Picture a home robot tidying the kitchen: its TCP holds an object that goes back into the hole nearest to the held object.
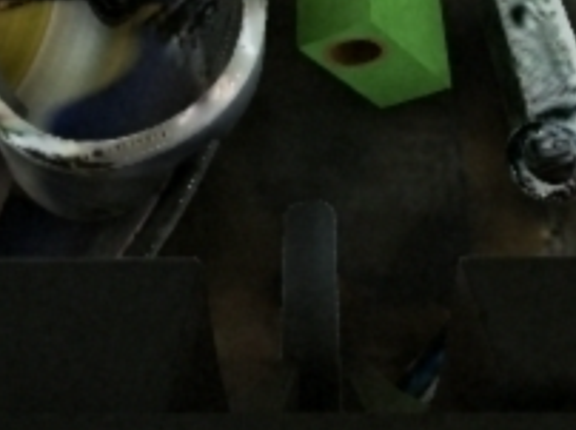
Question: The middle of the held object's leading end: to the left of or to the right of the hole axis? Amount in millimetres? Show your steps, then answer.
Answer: Leading end at [309, 206], hole at [355, 52]
Gap along the axis ≈ 38.6 mm
Pushed straight in, it lands at [310, 54]
Its miss has a component of 44.5 px to the left
Scale that way ≈ 3.84 px/mm
Offset = 44.5 / 3.84 = 11.6 mm
So: Left, 11.6 mm
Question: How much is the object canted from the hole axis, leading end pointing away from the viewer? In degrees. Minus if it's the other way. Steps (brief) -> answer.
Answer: If it were straight, the object would be seen about 71° from end-on
It's seen about 73° from end-on
Its rear end leans 73 - 71 = 2° away from the viewer, so its leading end points toward the viewer
So: -2
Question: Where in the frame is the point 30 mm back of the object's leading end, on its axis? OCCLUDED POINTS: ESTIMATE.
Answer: [310, 363]
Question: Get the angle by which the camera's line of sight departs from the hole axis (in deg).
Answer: 60°
